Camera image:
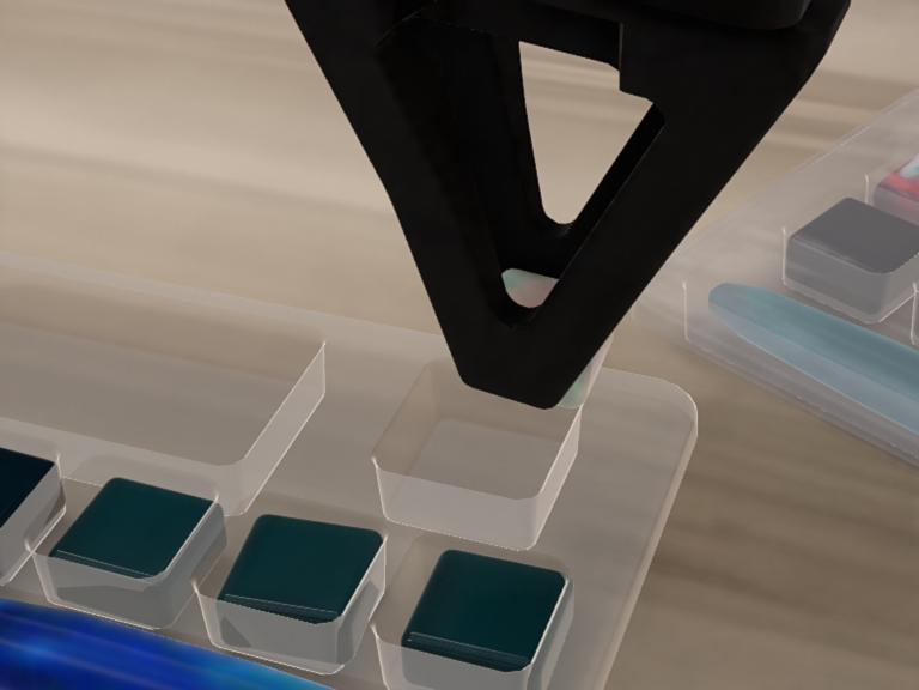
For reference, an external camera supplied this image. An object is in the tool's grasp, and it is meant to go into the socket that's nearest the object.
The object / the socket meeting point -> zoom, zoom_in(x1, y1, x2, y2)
zoom_in(280, 170, 800, 690)
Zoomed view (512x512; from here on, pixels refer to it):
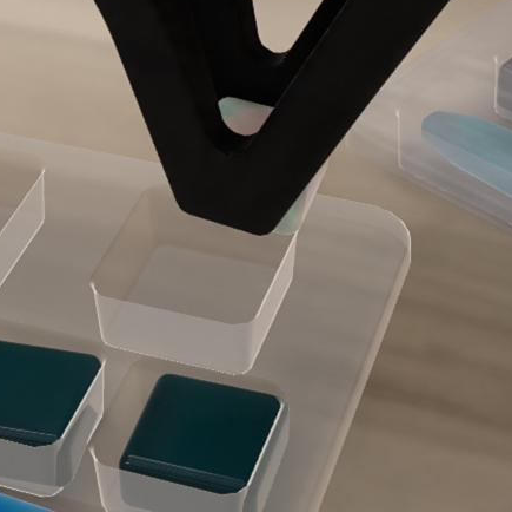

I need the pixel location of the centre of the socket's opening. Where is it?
(197, 250)

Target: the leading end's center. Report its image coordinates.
(253, 191)

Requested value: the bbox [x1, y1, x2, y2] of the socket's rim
[84, 181, 305, 327]

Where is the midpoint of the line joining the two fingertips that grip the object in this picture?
(239, 182)

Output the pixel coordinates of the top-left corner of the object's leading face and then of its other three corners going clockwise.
(214, 142), (327, 171), (295, 244), (174, 211)

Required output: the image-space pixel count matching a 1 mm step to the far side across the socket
4.0

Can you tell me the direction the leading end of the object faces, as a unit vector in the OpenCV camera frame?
[-0.10, 0.82, 0.57]

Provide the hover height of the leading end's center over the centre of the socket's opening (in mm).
14.8 mm

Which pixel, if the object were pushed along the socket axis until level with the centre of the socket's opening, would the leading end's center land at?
(253, 265)

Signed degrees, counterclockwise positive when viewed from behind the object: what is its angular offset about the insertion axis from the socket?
+2

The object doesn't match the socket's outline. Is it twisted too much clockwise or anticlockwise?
anticlockwise

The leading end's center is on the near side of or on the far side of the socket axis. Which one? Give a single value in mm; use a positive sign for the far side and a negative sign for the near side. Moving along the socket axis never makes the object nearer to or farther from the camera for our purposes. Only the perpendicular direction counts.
-3.8

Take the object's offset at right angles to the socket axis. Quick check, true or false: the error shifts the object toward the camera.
True

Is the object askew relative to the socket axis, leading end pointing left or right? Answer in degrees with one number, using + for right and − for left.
-7

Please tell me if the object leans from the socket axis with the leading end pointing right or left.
left

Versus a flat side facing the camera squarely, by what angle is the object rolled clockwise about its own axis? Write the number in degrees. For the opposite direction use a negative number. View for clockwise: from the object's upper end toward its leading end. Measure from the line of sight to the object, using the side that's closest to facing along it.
11

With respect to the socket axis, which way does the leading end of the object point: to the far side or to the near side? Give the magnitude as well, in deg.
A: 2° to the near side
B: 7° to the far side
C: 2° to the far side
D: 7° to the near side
A
